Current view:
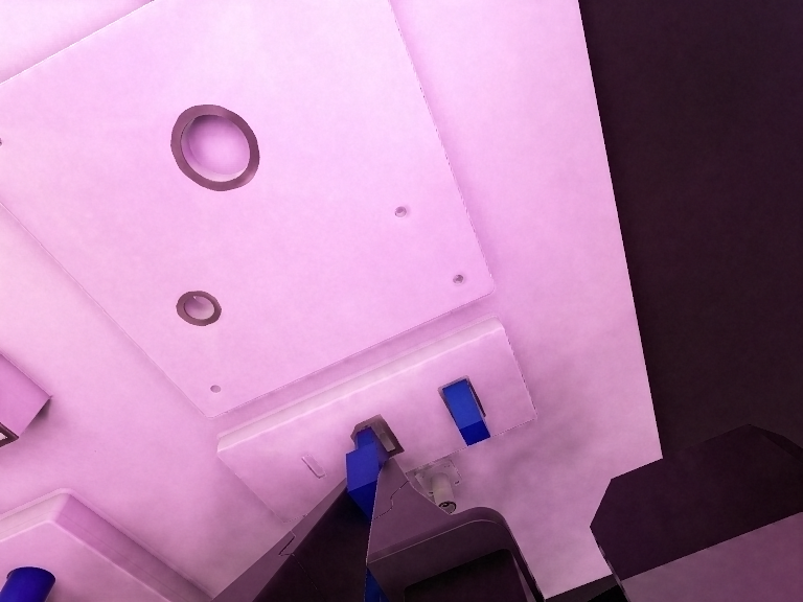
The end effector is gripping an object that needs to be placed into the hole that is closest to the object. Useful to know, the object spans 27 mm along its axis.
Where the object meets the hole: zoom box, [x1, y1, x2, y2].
[310, 410, 420, 520]
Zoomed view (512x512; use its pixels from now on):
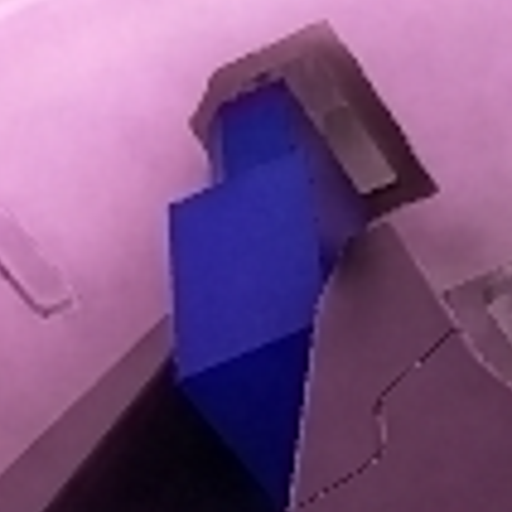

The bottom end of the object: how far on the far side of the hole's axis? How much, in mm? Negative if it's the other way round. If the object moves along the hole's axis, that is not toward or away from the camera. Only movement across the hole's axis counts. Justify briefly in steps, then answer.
Leading end at [281, 157], hole at [305, 142]
Gap along the axis ≈ 0.7 mm
Pushed straight in, it lands at [280, 150]
Its miss has a component of 4.5 px further from the camera
Scale that way ≈ 8.43 px/mm
Offset = 4.5 / 8.43 = 0.5 mm
Answer: +0.5
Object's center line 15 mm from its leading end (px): [298, 301]
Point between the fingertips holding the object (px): [317, 294]
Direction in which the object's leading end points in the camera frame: [-0.14, -0.49, 0.86]
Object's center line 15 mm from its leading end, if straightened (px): [297, 301]
